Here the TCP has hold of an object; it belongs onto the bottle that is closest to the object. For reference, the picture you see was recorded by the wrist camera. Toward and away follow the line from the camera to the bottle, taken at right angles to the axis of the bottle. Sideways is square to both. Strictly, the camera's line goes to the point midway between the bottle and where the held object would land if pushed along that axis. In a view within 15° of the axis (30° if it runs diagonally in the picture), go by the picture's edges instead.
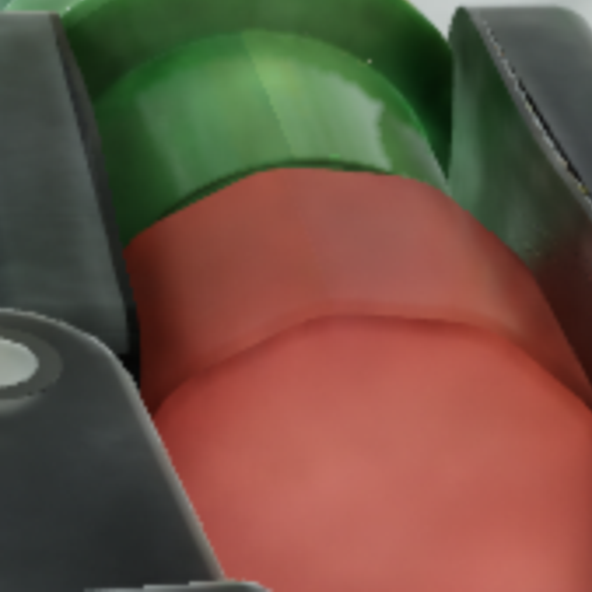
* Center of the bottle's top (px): [291, 340]
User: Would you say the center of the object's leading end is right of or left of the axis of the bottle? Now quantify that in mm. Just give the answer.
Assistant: Left, 0.1 mm
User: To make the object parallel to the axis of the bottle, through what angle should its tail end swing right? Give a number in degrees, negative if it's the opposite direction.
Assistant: +1
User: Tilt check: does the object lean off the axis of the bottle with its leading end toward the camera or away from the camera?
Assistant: Away
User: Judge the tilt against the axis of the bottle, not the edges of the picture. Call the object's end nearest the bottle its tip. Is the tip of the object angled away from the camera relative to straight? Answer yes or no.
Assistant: yes
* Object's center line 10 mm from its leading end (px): [347, 491]
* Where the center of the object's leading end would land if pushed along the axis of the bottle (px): [290, 344]
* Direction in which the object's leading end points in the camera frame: [-0.03, -0.33, 0.94]
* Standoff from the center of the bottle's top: 3.4 mm
